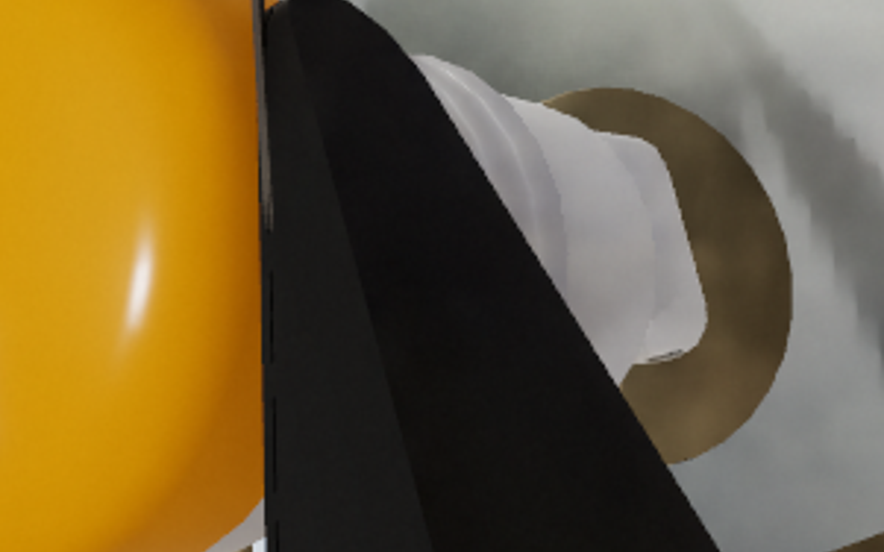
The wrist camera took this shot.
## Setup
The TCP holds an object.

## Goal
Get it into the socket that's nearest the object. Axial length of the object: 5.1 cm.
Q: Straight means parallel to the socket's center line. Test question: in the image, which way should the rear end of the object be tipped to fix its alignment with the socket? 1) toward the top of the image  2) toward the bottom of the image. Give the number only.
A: 2
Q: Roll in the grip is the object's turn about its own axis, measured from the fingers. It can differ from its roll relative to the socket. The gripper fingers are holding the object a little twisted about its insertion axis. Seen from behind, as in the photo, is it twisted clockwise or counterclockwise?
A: Clockwise
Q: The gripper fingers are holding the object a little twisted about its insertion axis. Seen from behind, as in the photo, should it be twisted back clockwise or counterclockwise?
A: Counterclockwise
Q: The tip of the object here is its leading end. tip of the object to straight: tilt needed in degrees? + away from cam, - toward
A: +2°
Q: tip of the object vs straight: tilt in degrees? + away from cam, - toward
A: -2°
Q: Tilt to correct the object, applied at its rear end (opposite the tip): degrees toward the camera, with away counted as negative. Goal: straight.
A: 2°
